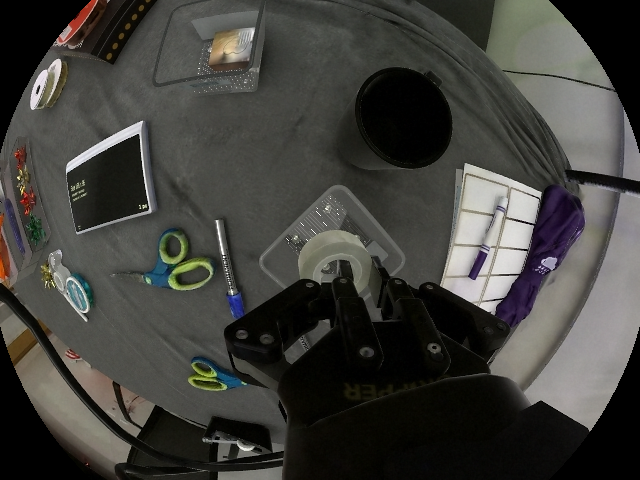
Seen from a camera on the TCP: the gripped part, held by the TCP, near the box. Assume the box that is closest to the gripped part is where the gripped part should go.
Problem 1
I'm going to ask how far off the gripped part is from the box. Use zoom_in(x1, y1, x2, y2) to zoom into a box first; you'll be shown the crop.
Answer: zoom_in(150, 130, 420, 400)
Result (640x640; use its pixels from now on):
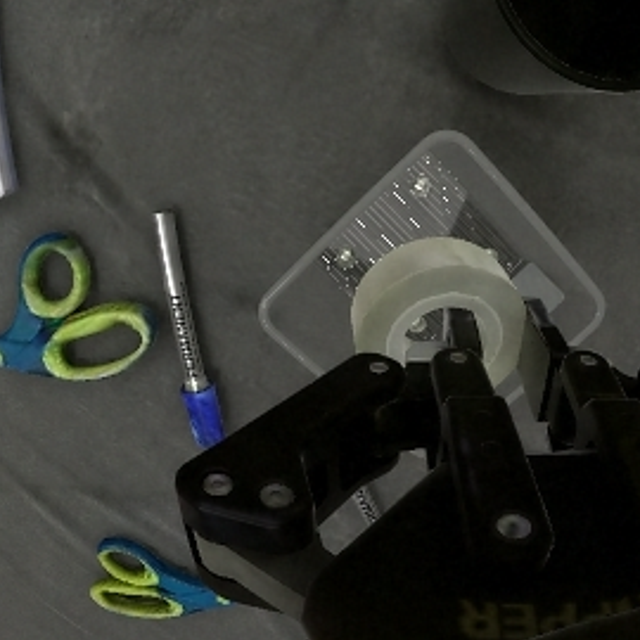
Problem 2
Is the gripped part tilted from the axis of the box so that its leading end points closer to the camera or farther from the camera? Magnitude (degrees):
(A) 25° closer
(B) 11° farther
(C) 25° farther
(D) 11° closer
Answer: D
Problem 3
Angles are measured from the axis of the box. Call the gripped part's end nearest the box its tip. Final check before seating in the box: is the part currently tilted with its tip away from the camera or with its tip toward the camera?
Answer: It is tilted with its tip 11° toward the camera.
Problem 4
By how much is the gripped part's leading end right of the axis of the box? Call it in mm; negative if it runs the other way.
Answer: -0.6
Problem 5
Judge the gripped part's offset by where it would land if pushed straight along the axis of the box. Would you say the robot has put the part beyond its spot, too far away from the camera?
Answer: No
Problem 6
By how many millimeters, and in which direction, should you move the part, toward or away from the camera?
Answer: 11.0 mm away from the camera
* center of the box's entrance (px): (440, 314)
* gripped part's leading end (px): (436, 309)
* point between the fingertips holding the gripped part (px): (491, 326)
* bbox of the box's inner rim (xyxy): [257, 129, 606, 460]
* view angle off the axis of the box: 24°
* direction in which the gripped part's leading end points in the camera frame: [-0.14, -0.45, 0.88]
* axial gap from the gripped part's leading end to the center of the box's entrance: 19.7 mm
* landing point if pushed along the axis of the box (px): (429, 289)
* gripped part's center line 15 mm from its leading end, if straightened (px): (443, 328)
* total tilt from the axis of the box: 11°
